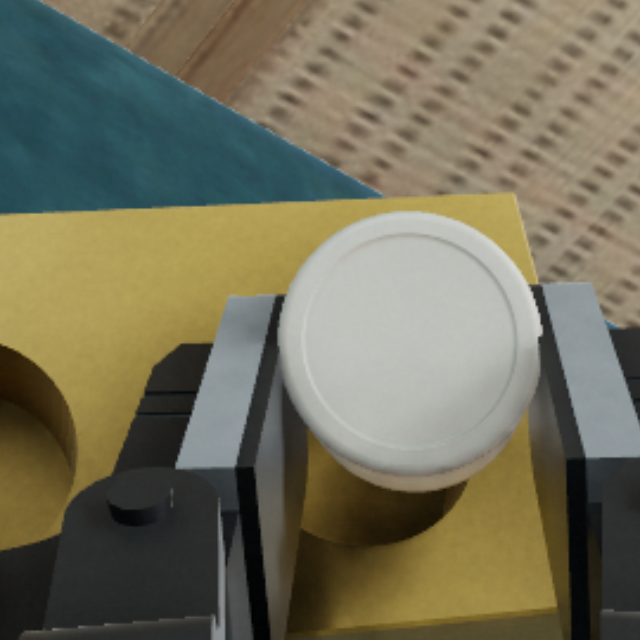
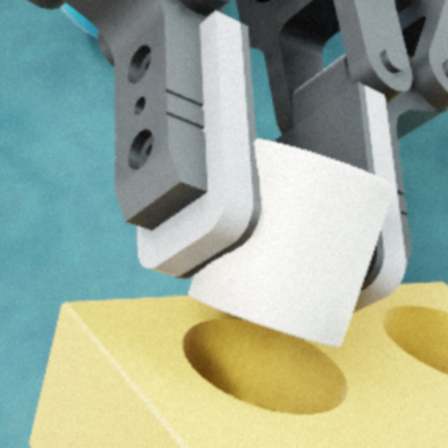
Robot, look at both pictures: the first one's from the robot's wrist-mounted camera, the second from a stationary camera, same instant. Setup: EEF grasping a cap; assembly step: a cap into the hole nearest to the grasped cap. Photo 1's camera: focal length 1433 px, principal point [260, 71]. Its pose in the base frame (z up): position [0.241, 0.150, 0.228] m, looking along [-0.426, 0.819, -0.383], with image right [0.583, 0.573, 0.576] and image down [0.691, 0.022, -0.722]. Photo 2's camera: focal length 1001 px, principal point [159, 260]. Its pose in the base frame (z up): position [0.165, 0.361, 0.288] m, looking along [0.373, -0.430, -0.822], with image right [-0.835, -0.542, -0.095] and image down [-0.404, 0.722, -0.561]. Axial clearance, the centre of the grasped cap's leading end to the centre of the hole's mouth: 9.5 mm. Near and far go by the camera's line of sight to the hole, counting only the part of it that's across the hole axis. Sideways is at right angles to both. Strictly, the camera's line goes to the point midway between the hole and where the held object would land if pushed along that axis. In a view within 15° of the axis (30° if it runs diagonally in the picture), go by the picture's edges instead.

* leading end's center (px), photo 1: [412, 375]
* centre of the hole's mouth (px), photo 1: [356, 424]
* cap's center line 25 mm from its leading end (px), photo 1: [408, 340]
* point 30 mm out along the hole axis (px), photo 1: [410, 303]
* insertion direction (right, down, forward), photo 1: [-0.13, 0.60, 0.79]
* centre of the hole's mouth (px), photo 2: [265, 363]
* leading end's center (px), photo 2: [263, 320]
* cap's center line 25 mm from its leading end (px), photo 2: [314, 168]
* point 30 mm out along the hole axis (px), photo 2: [321, 198]
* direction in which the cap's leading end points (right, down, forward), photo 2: [-0.32, 0.95, 0.04]
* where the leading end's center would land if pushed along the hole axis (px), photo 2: [246, 370]
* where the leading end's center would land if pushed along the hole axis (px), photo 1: [395, 409]

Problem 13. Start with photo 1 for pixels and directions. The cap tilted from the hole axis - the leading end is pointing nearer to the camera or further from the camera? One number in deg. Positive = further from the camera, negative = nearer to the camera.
+22

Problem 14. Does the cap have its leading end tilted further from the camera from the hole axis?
yes

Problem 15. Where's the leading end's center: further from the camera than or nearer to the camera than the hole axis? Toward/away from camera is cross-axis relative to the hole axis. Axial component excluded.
further

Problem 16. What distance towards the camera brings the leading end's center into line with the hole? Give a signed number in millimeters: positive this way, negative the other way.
+3.9

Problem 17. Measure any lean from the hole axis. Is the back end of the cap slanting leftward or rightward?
It slants leftward.

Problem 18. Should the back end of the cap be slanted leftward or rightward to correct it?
It should be slanted rightward.
